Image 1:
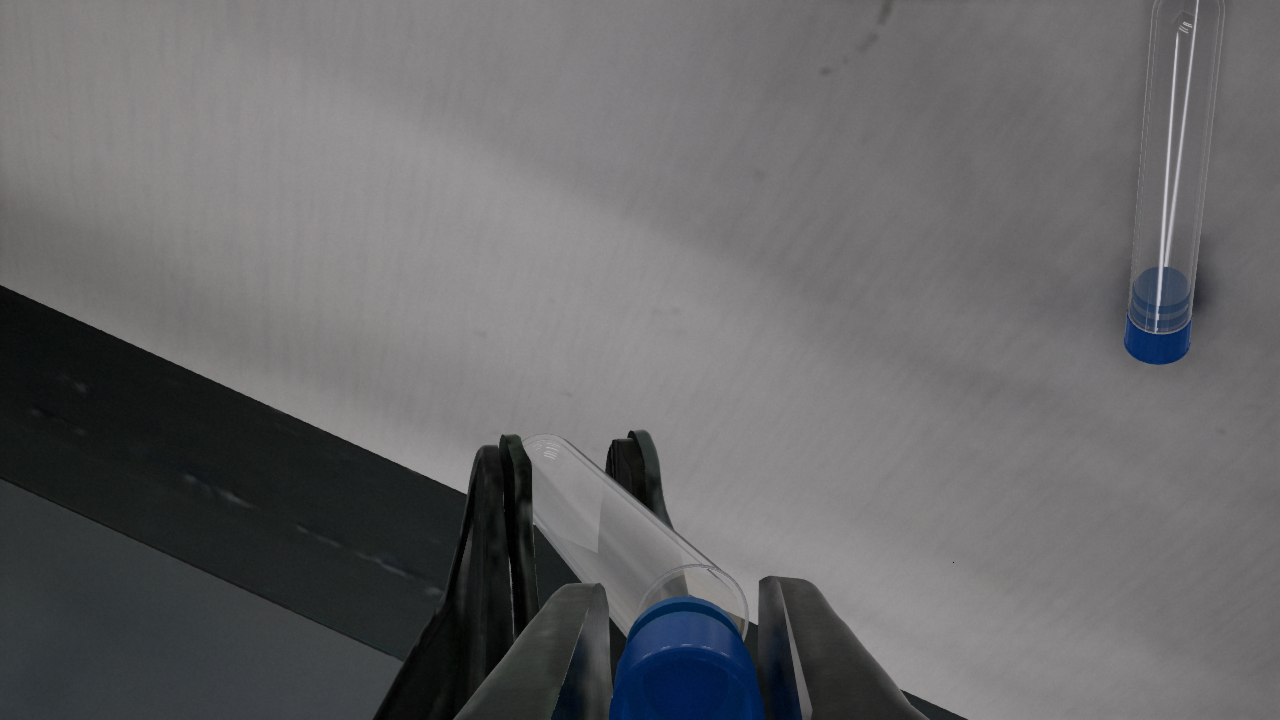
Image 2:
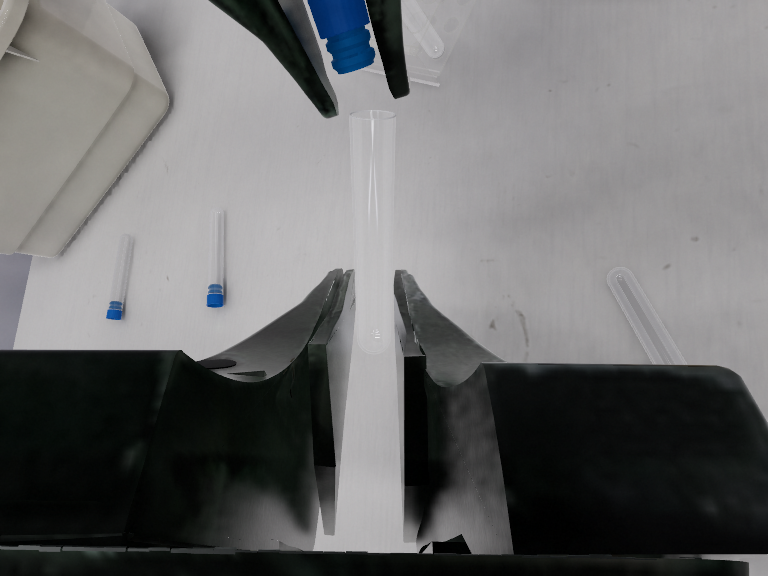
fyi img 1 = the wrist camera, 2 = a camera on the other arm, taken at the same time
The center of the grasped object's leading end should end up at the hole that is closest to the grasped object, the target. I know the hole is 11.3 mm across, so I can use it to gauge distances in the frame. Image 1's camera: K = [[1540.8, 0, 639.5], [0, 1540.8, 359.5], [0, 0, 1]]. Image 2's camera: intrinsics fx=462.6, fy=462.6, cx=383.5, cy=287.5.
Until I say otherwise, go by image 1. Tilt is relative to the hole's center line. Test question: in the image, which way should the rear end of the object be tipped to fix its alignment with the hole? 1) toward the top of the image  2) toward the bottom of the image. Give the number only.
1

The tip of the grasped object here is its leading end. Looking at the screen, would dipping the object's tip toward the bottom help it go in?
Yes

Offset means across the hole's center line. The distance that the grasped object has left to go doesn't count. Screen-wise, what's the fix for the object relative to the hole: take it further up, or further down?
Take it further down on the screen.

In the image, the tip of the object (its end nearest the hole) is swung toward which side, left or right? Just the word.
right

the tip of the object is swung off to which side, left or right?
right

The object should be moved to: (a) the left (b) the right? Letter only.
b

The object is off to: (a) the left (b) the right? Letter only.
a

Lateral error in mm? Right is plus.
-4 mm
